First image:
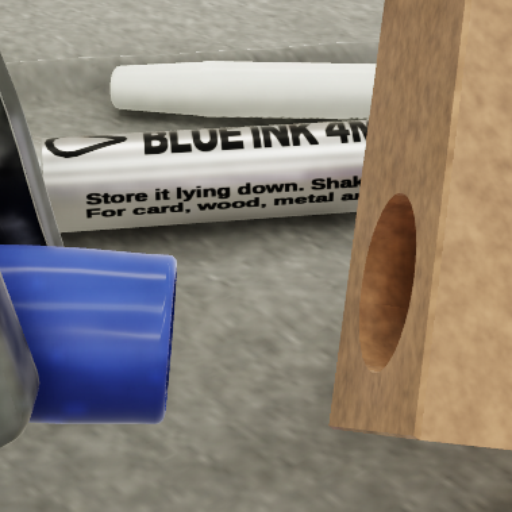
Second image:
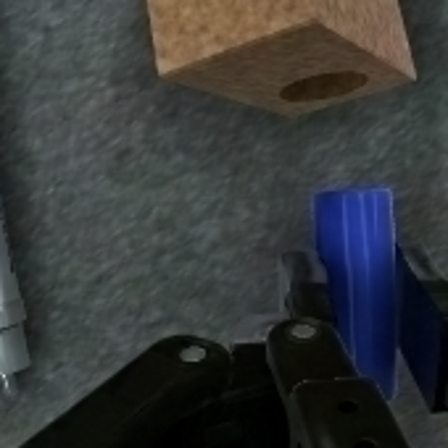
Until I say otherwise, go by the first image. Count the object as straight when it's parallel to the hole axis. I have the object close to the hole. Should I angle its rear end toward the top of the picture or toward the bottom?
Top
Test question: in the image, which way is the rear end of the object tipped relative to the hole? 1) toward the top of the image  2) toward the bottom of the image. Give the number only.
2
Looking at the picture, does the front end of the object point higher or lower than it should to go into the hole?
higher
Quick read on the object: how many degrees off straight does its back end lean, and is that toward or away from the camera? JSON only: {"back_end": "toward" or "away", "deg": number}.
{"back_end": "away", "deg": 10}
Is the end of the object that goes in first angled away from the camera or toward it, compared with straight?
toward
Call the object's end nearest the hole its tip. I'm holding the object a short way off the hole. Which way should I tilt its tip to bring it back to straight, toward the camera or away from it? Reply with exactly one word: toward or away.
away
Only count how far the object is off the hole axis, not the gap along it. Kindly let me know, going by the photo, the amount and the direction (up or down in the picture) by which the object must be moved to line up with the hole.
Up, 8.9 mm
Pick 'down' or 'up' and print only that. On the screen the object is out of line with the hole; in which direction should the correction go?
up
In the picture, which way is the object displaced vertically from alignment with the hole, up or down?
Down
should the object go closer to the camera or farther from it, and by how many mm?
closer to the camera, 1.2 mm
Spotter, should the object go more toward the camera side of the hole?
Yes
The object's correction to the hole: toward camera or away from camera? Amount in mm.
Toward camera, 1.2 mm.
